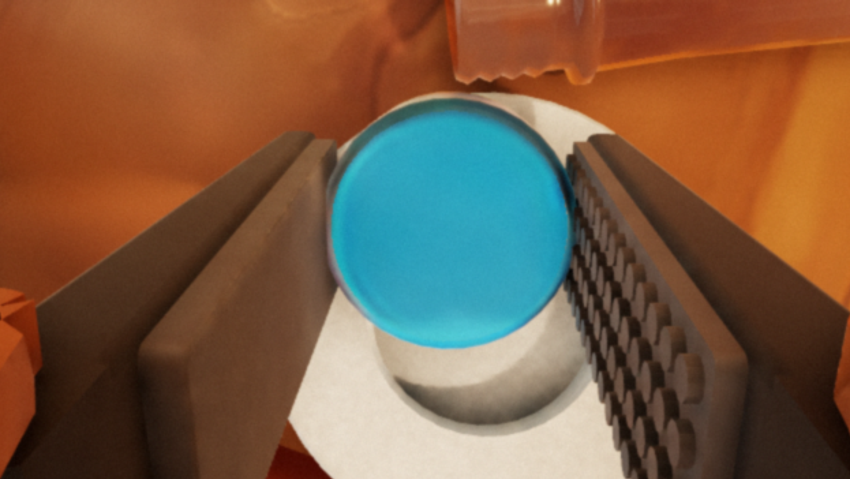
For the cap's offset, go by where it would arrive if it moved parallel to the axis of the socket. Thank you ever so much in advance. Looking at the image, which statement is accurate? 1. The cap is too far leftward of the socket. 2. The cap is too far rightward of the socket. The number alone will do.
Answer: 1
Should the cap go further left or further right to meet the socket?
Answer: right
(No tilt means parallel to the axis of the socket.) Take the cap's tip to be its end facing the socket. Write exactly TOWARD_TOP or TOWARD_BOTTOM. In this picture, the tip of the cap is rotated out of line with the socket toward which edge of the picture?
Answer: TOWARD_TOP
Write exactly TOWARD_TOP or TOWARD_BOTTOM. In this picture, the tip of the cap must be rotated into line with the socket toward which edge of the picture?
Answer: TOWARD_BOTTOM
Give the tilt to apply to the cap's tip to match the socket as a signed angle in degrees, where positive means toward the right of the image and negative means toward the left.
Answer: -1.6°
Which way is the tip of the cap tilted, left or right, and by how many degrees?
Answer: Right, 1.6 degrees
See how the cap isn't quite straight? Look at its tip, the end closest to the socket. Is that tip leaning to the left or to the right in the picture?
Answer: Right
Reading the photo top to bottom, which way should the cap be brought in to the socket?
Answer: Toward the bottom
